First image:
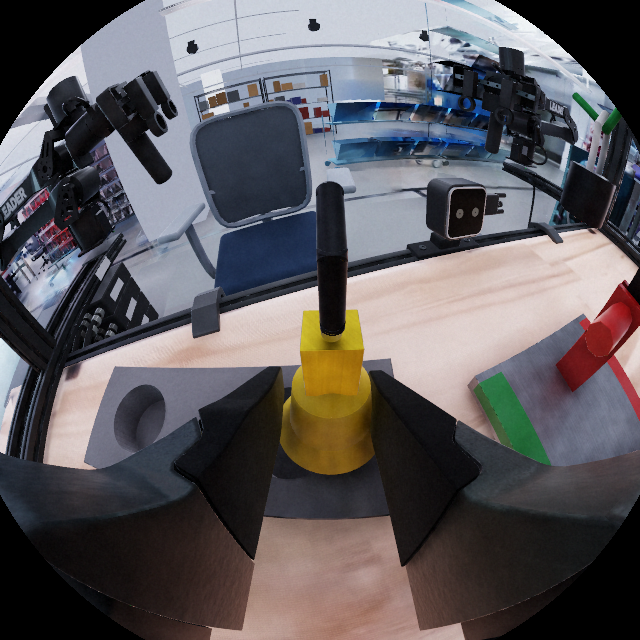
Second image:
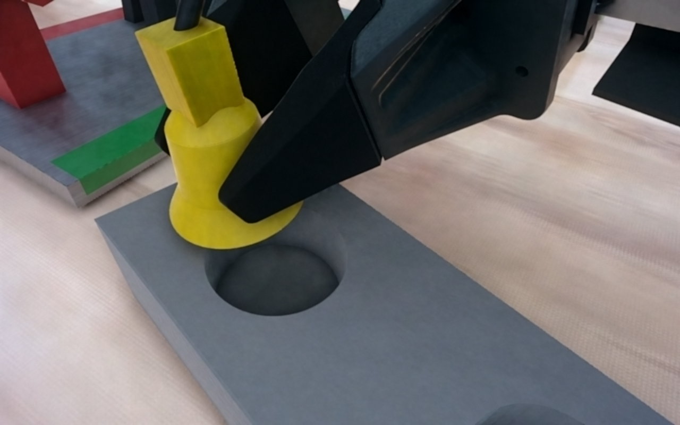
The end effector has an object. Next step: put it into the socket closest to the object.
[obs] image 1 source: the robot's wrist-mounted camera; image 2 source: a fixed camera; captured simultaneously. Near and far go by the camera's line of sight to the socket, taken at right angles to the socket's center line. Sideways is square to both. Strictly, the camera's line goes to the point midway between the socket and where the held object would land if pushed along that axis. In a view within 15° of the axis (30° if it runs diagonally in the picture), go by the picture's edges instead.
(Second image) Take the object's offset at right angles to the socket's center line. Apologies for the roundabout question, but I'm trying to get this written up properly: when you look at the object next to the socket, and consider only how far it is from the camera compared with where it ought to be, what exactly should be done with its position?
Move it closer to the camera

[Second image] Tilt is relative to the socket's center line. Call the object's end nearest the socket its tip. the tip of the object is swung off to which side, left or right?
right

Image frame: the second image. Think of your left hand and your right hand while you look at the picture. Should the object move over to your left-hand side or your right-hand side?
It should move over to the right-hand side.

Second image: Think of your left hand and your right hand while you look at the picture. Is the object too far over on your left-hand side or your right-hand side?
It's too far over on the left-hand side.

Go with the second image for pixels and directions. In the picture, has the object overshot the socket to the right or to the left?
It has overshot to the left.
